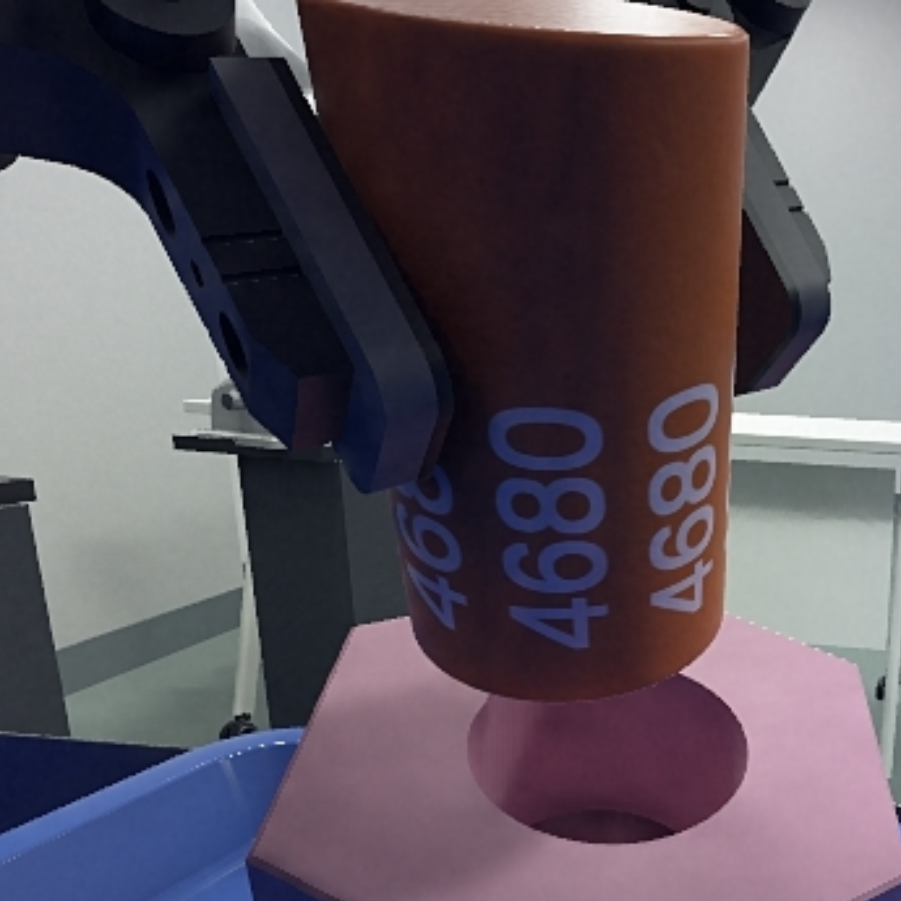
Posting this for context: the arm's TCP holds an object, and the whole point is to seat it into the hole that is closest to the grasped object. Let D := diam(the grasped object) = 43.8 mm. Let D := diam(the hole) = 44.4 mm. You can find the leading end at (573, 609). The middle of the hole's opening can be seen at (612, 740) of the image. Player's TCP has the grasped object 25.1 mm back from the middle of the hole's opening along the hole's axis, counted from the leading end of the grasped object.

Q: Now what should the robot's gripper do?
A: Tilt the object's back end 6° right, pivoting on its leading end. Move the object 7.3 mm right. Then slide it straight in.
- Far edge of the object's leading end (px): (582, 533)
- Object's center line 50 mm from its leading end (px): (551, 258)
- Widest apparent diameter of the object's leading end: 311 px
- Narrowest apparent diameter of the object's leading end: 173 px
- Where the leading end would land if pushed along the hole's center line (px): (566, 737)
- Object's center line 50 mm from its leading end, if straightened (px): (593, 261)
